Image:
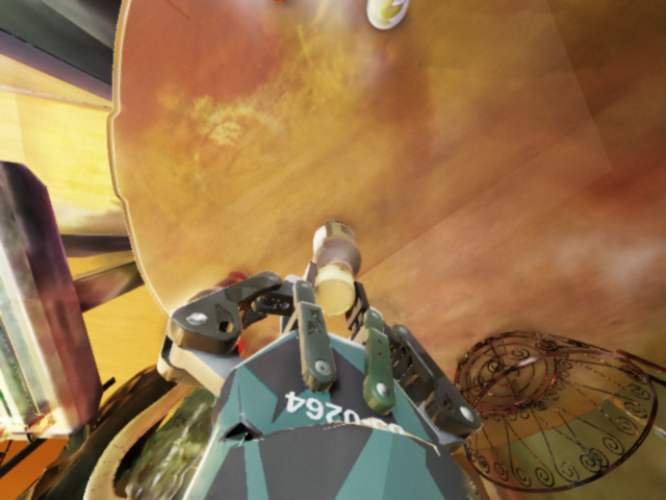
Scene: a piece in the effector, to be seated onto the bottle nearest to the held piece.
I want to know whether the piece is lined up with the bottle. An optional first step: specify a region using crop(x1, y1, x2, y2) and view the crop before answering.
crop(270, 220, 380, 330)
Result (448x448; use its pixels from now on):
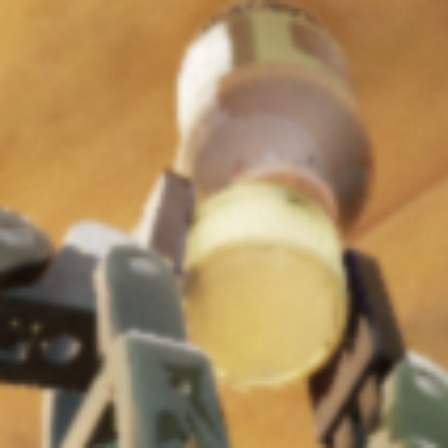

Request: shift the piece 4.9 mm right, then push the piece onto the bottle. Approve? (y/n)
No. Tilt the piece's rear end 5° towards the camera, pivoting on its leading end. Then make that move, and guide it straight on.

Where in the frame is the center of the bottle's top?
(281, 245)

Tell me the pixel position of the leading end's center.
(258, 260)

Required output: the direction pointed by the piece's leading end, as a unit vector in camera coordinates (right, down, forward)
[-0.02, -0.32, 0.95]

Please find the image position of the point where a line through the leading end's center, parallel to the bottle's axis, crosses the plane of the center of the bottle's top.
(257, 244)

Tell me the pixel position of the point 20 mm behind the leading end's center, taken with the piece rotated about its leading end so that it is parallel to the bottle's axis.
(258, 305)
